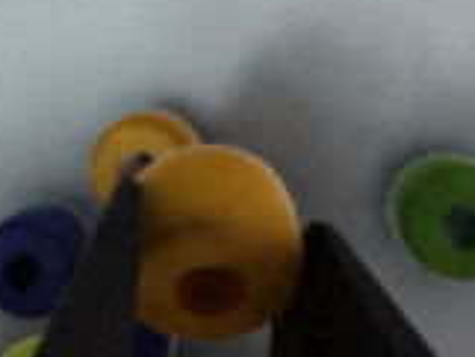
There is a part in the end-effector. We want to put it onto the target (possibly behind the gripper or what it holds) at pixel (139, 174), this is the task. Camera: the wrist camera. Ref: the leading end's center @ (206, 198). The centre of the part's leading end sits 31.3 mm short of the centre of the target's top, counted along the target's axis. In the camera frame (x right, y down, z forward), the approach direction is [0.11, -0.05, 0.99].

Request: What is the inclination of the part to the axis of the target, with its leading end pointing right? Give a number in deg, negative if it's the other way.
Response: -8

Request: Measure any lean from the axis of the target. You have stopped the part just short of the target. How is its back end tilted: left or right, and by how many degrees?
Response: Right, 8°

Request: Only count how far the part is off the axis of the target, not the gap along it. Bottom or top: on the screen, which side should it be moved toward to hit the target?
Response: bottom

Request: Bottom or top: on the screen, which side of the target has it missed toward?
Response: top

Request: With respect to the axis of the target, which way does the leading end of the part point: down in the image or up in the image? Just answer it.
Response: up

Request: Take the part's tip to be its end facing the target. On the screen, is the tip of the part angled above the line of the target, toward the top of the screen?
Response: Yes
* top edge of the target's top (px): (138, 122)
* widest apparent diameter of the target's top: 104 px
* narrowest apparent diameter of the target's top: 99 px
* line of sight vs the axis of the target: 21 degrees
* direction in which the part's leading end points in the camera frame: [-0.05, -0.49, 0.87]
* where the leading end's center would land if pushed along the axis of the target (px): (223, 158)
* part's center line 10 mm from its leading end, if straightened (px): (197, 218)
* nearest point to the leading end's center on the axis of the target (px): (92, 218)
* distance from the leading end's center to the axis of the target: 20.9 mm
